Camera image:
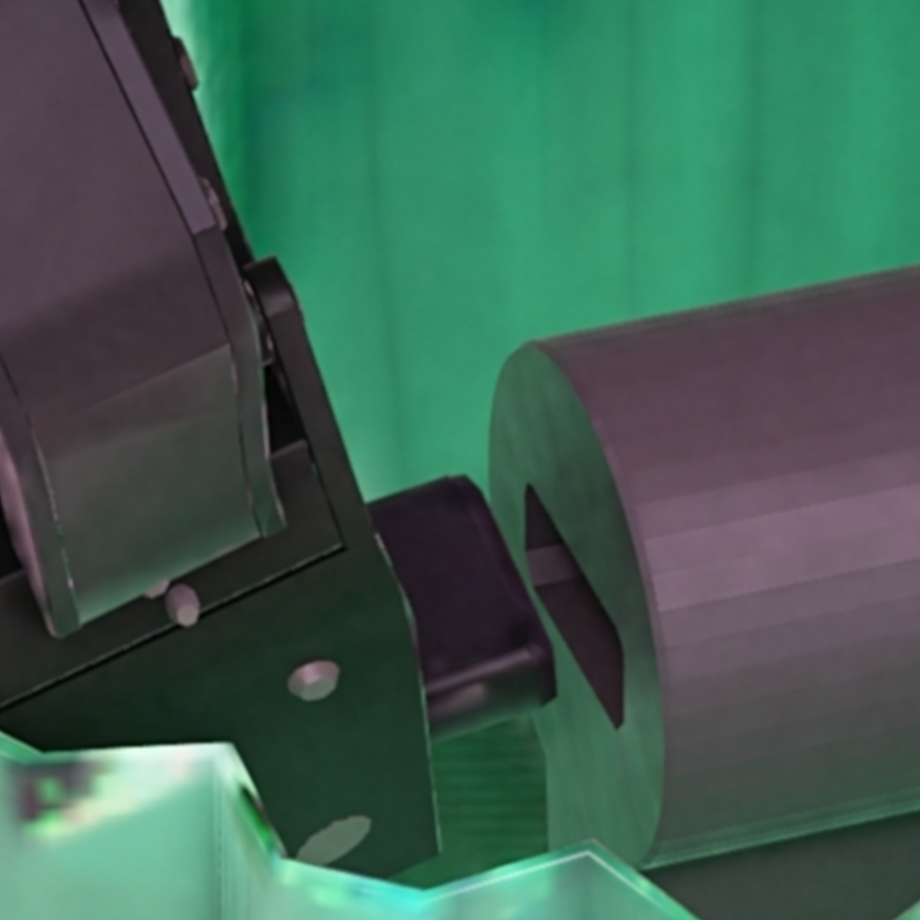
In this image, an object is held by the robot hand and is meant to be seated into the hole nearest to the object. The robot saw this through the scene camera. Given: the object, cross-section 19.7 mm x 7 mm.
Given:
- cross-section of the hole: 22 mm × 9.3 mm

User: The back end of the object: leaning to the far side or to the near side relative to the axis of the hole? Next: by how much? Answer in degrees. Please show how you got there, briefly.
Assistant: Leading end at [520, 583]
10 mm back along its center line: [392, 625]
If it were straight, that would be at [390, 610]
The difference has a component of 2.9 px to the far side
At about 3.36 px/mm, that's 2.9 / 3.36 = 0.9 mm
Its back end leans asin(0.9 / 10) = 5° that way, so its leading end points to the near side
Answer: Far side, 5 degrees
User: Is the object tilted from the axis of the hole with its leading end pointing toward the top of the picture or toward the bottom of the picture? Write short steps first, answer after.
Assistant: Leading end at [520, 583]
10 mm back along its center line: [392, 625]
If it were straight, that would be at [390, 610]
The difference has a component of 15.4 px toward the bottom of the picture
At about 13.74 px/mm, that's 15.4 / 13.74 = 1.1 mm
Its back end leans asin(1.1 / 10) = 6° that way, so its leading end points toward the top of the picture
Answer: Up
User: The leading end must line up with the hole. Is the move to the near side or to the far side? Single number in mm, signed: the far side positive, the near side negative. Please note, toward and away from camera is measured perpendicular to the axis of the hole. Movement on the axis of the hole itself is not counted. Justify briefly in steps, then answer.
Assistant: Leading end at [520, 583], hole at [573, 606]
Gap along the axis ≈ 2.5 mm
Pushed straight in, it lands at [553, 576]
Its miss has a component of 13.9 px to the far side
Scale that way ≈ 3.65 px/mm
Offset = 13.9 / 3.65 = 3.8 mm
Answer: -3.8
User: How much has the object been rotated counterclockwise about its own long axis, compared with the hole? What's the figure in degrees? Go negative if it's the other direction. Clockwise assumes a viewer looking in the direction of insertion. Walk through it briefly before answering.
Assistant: Across its leading end, its midline runs from [475, 489] to [567, 679]
Matched to the hole, that would run from [478, 510] to [564, 658]
So it's rolled about 13° clockwise
Answer: -13
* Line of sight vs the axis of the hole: 75 degrees
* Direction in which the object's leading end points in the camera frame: [0.94, -0.30, 0.17]
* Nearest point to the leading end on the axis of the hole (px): [541, 613]
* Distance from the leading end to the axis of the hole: 4.5 mm
